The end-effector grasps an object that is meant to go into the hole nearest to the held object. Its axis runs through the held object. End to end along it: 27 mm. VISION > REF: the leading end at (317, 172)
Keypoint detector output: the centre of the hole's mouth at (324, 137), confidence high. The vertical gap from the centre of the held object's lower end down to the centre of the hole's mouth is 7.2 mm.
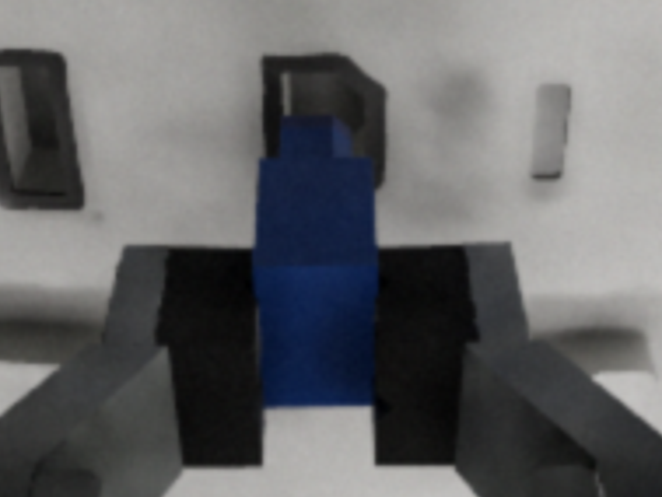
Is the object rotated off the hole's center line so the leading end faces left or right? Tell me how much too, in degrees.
Left, 3°

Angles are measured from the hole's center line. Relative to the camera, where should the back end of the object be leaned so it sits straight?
Toward the camera
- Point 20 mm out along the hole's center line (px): (317, 239)
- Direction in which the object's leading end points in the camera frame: [0.00, -0.50, 0.87]
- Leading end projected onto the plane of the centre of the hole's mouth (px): (319, 138)
